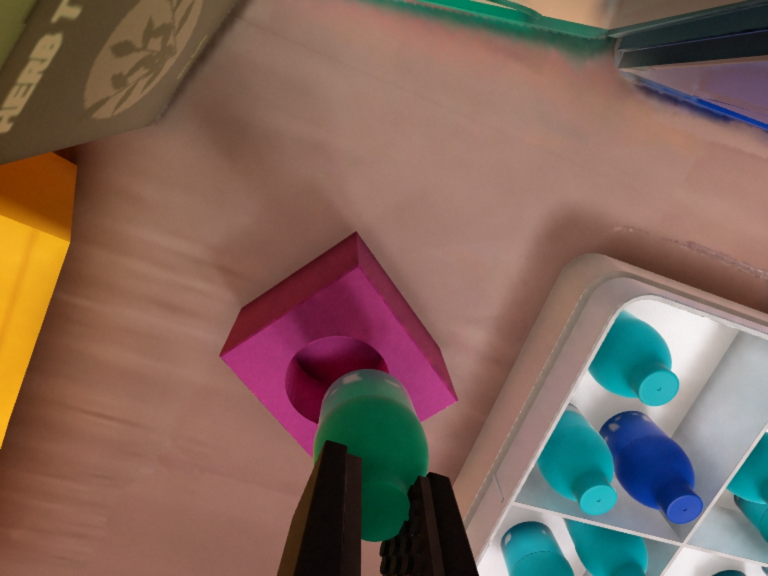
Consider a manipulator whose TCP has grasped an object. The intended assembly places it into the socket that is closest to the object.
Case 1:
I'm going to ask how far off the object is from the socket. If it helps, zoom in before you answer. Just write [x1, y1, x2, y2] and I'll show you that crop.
[190, 206, 560, 576]
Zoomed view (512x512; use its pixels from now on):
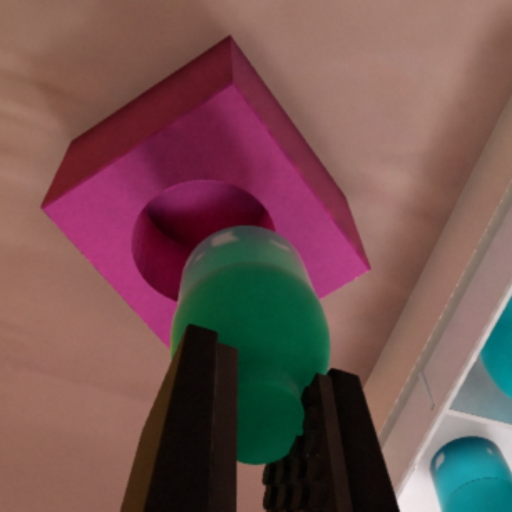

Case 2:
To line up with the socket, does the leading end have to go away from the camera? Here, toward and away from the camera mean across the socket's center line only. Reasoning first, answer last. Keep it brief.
Leading end at (244, 282), socket at (204, 245)
Gap along the axis ≈ 21.8 mm
Pushed straight in, it lands at (240, 224)
Its miss has a component of 19.8 px toward the camera
Scale that way ≈ 4.05 px/mm
Offset = 19.8 / 4.05 = 4.9 mm
Answer: yes

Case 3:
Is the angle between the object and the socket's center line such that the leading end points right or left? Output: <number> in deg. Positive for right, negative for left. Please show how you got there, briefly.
Leading end at (244, 282)
30 mm back along its center line: (253, 377)
If it were straight, that would be at (251, 396)
The difference has a component of 2.8 px right
At about 6.71 px/mm, that's 2.8 / 6.71 = 0.4 mm
Its tail end leans asin(0.4 / 30) = 1° that way, so its leading end points left
Answer: -1

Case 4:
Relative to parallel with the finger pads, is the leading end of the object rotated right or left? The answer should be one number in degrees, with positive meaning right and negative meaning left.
0

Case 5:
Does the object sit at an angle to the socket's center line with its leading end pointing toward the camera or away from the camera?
away

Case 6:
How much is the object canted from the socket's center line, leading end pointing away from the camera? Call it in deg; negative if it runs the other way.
6

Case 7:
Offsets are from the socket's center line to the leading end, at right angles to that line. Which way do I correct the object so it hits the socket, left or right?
left

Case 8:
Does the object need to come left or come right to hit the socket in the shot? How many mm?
Left, 7.9 mm
